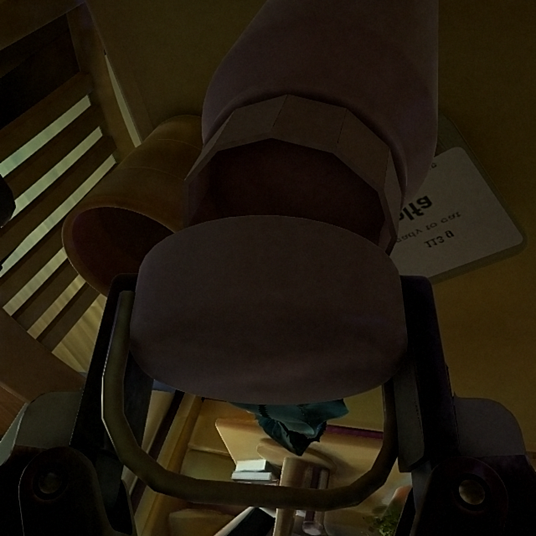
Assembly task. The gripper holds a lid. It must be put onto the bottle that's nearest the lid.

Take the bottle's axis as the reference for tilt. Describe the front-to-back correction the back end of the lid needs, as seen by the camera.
Leaning toward the camera
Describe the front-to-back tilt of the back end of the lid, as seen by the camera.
Leaning away from the camera
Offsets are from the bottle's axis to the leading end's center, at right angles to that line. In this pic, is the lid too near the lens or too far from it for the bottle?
Too far
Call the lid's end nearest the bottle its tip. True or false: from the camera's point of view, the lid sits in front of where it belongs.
False
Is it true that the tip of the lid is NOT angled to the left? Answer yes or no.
no
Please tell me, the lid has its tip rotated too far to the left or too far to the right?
Too far to the left.
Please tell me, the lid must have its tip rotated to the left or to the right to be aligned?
To the right.
